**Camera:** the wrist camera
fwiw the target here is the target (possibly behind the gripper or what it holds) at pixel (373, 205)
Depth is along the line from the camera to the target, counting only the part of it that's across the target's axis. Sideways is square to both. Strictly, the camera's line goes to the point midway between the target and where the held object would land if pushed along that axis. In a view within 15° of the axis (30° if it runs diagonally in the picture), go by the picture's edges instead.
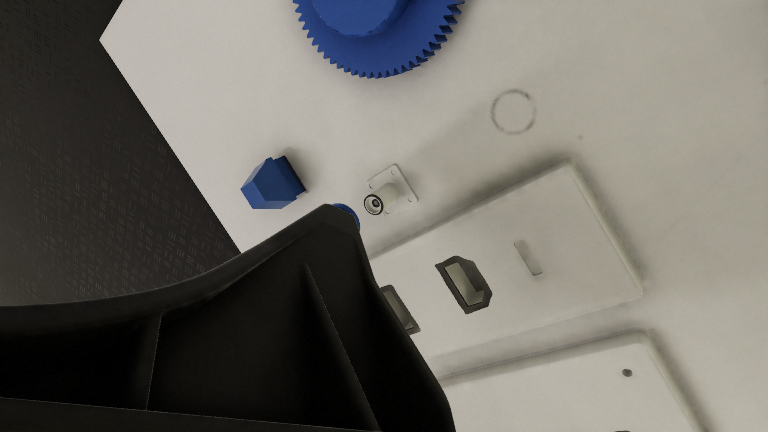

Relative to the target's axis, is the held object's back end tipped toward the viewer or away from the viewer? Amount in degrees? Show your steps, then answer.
If it were straight, the held object would be seen about 40° from end-on
It's seen about 35° from end-on
Its back end leans 40 - 35 = 5° toward the viewer, so its leading end points away from the viewer
Answer: 5° toward
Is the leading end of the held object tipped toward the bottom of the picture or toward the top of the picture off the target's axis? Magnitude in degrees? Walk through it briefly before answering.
Leading end at (341, 223)
10 mm back along its center line: (326, 233)
If it were straight, that would be at (325, 234)
The difference has a component of 0.5 px toward the top of the picture
At about 3.1 px/mm, that's 0.5 / 3.1 = 0.2 mm
Its back end leans asin(0.2 / 10) = 1° that way, so its leading end points toward the bottom of the picture
Answer: 1° down
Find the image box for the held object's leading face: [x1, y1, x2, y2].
[323, 202, 360, 242]
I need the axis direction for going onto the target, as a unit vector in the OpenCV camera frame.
[0.45, -0.37, 0.81]
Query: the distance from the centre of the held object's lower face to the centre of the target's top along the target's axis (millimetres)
20.8
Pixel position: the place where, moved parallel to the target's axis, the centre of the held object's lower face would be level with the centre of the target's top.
(370, 202)
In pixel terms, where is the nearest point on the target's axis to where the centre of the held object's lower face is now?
(344, 226)
